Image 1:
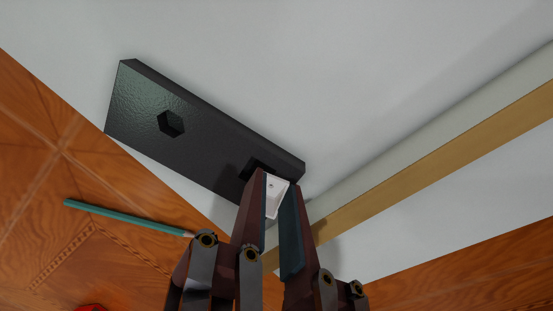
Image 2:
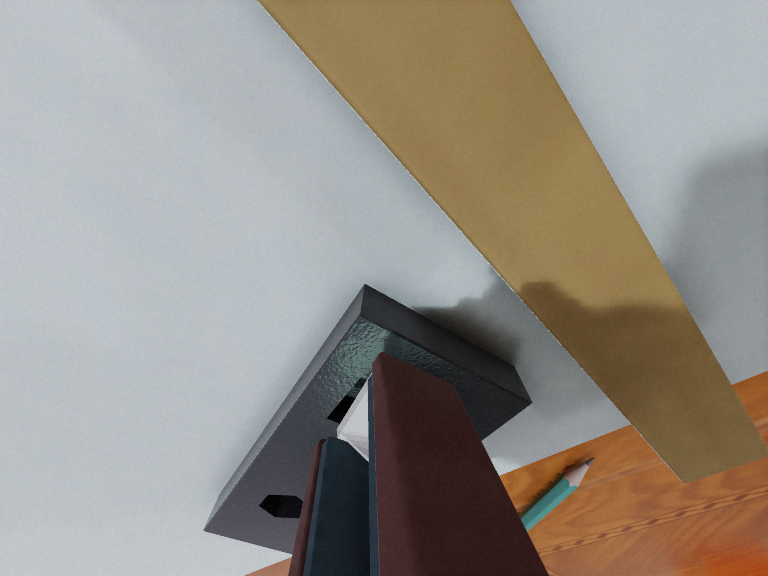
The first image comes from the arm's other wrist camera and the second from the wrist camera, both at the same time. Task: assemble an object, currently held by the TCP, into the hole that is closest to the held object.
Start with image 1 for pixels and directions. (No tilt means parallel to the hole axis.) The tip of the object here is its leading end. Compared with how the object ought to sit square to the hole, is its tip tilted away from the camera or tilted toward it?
Toward it

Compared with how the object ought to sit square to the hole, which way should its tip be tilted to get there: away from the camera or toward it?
Away from the camera

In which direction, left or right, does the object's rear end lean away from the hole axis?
Right

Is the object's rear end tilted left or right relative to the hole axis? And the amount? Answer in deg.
6° right

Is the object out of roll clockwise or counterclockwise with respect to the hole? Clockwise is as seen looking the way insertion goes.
Counterclockwise

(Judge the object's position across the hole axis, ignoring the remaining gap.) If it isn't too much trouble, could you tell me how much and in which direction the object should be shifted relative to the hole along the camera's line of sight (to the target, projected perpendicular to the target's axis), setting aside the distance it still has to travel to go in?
2 mm toward the camera

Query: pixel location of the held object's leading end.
(270, 185)

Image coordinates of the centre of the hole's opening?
(256, 174)

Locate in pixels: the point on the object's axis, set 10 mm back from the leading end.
(268, 196)

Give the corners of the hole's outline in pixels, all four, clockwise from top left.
(251, 156), (276, 170), (261, 190), (237, 177)

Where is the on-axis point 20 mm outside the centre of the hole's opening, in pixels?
(251, 189)

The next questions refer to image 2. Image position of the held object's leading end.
(390, 408)

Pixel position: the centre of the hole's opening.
(375, 412)

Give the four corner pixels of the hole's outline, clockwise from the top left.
(360, 377), (425, 406), (387, 442), (326, 418)

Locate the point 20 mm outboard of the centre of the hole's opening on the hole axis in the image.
(371, 481)

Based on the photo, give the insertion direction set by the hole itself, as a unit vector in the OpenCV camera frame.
[0.02, -0.50, 0.87]

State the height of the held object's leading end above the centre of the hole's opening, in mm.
7

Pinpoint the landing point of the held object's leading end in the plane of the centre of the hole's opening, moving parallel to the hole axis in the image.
(390, 387)

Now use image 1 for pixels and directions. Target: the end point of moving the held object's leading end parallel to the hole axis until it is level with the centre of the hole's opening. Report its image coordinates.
(271, 179)
